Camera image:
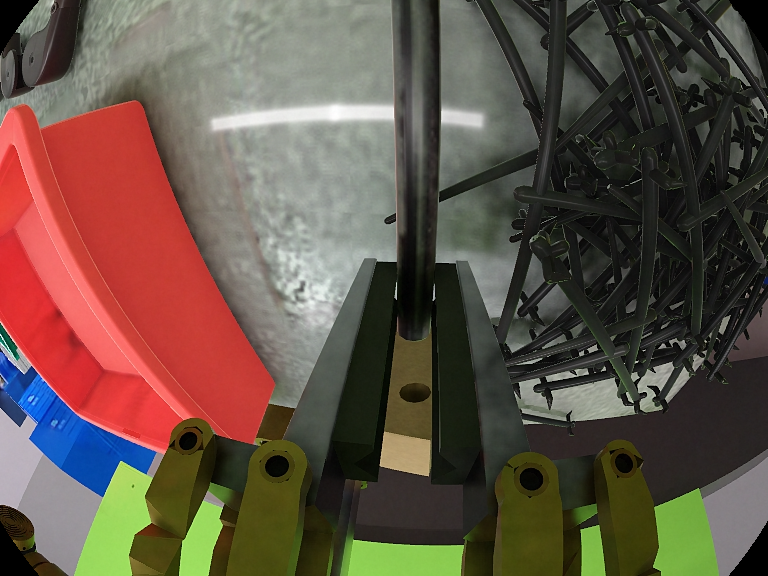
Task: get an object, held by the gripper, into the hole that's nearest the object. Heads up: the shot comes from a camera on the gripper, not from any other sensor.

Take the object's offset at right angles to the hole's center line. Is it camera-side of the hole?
No.
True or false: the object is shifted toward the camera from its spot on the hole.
False
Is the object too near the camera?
No
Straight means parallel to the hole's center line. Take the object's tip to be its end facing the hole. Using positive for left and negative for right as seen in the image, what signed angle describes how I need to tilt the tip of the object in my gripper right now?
-4°
